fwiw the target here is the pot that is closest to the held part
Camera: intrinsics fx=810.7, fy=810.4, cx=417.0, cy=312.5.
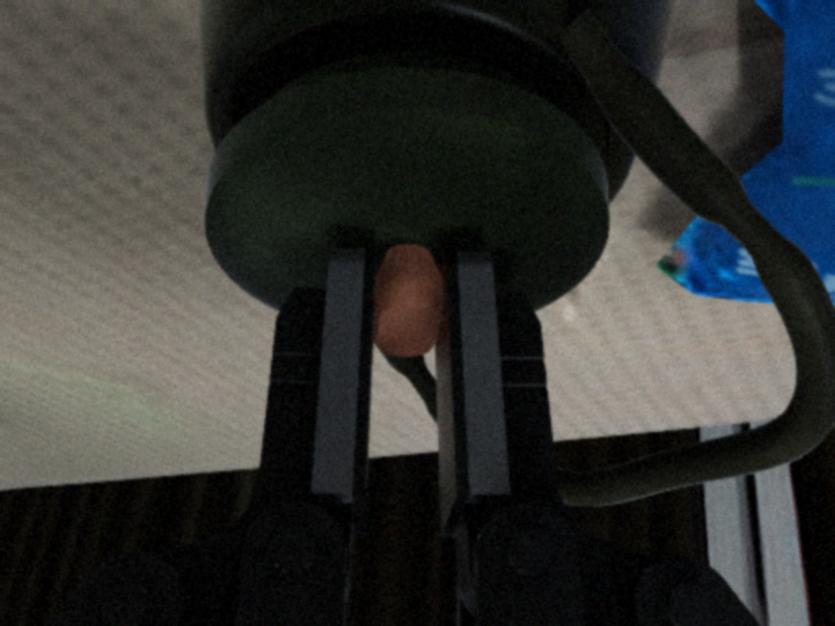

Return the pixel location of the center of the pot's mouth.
(416, 166)

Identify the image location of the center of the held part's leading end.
(407, 174)

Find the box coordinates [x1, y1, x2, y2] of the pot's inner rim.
[225, 13, 613, 268]

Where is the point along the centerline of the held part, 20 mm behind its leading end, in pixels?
(407, 273)

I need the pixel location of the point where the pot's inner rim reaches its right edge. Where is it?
(605, 189)

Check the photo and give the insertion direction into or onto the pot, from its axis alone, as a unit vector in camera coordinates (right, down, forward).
[0.09, -0.87, 0.48]

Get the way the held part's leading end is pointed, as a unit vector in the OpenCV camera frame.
[-0.01, -0.88, 0.48]

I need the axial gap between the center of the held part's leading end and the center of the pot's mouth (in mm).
5

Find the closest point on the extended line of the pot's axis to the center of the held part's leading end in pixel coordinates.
(414, 189)

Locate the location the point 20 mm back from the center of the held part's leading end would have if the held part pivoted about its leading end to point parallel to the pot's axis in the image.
(395, 272)

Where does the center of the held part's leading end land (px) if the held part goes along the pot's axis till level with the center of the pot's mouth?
(410, 150)

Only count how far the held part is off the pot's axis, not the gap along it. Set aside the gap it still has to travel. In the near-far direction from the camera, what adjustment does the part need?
Move it farther from the camera.

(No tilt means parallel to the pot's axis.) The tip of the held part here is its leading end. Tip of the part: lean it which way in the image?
Right

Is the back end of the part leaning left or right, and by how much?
Right, 6°

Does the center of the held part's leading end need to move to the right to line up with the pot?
Yes
